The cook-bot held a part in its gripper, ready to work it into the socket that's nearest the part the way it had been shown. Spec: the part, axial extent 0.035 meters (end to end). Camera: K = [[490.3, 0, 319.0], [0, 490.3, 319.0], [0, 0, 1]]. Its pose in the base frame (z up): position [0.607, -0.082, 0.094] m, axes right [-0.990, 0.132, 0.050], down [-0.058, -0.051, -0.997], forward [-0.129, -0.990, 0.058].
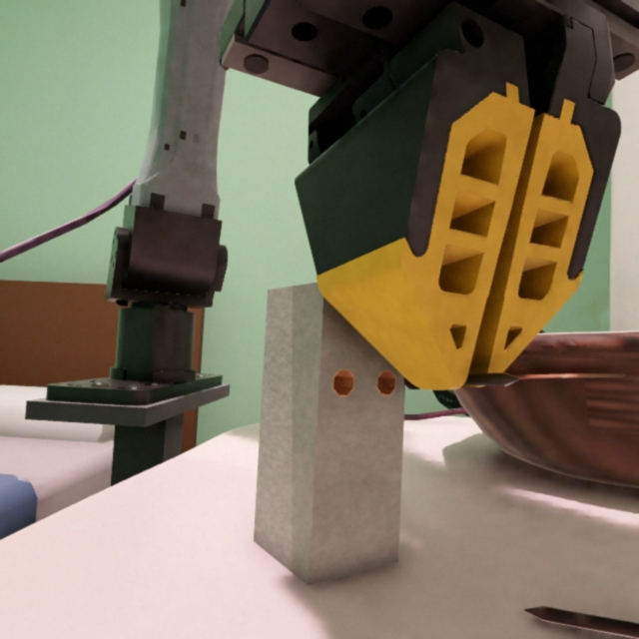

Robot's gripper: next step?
Swing the part's tail end 4° down in the image and 6° farther from the camera, pivoting on its leading end. Shift the part 2 mm down in the image and 2 mm closer to the camera. Then push it straight in.
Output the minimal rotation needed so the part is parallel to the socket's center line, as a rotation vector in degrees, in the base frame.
[-4, -2, 5]
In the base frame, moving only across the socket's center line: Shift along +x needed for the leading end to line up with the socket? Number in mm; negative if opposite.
2
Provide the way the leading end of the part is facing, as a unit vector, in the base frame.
[0.35, -0.93, -0.08]
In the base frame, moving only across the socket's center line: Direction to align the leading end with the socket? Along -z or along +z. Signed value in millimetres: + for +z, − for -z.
-2
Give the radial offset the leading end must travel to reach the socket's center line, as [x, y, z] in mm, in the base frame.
[2.4, 1.1, -1.7]
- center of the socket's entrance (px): [386, 383]
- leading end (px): [412, 379]
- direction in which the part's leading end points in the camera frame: [-0.47, 0.11, 0.87]
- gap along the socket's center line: 7 mm
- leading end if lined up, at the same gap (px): [404, 385]
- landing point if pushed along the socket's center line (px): [393, 377]
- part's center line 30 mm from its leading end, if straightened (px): [509, 390]
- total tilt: 7°
